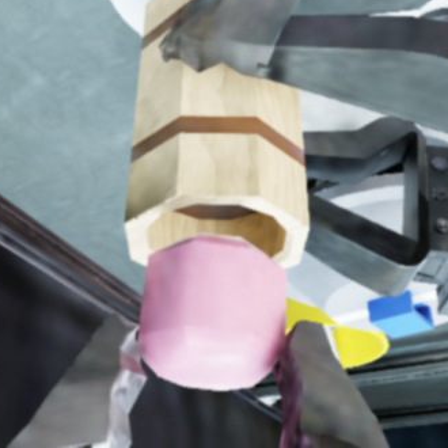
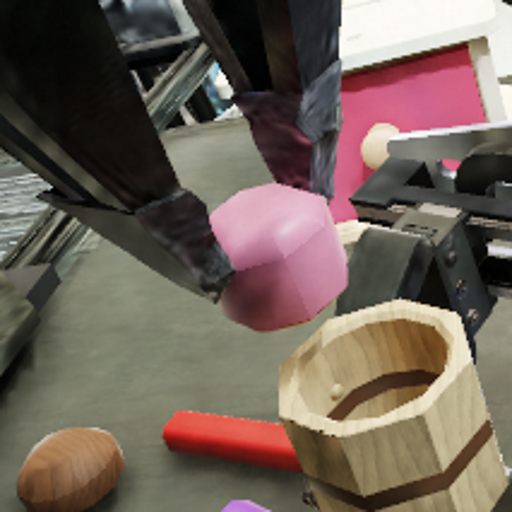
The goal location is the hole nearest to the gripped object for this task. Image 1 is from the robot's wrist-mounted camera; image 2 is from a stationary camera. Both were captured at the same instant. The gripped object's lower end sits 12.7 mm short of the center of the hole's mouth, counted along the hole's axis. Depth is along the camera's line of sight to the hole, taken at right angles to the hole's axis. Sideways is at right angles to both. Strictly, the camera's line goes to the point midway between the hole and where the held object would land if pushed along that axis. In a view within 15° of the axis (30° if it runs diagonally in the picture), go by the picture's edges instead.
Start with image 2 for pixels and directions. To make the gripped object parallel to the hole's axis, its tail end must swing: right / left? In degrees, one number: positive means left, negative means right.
-1
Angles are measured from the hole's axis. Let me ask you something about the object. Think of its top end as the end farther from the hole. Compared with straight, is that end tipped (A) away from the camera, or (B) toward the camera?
B
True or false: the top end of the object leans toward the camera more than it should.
True
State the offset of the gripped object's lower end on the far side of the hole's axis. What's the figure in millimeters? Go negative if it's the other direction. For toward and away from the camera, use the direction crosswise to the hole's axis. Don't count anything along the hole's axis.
14.8
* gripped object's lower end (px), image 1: (216, 255)
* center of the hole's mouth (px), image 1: (215, 244)
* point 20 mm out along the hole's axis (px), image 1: (214, 323)
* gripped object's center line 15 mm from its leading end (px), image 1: (210, 324)
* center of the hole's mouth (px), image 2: (372, 363)
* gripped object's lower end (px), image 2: (294, 301)
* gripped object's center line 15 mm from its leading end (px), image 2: (270, 248)
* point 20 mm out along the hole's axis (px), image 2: (345, 289)
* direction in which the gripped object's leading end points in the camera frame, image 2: [0.21, 0.78, 0.59]
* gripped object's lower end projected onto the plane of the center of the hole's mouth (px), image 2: (312, 346)
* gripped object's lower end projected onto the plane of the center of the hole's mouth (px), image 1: (216, 202)
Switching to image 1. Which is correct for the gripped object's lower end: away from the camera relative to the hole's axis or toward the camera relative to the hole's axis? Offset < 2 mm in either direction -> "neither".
toward
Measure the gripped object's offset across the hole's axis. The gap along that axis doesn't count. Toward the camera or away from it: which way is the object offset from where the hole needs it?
Toward
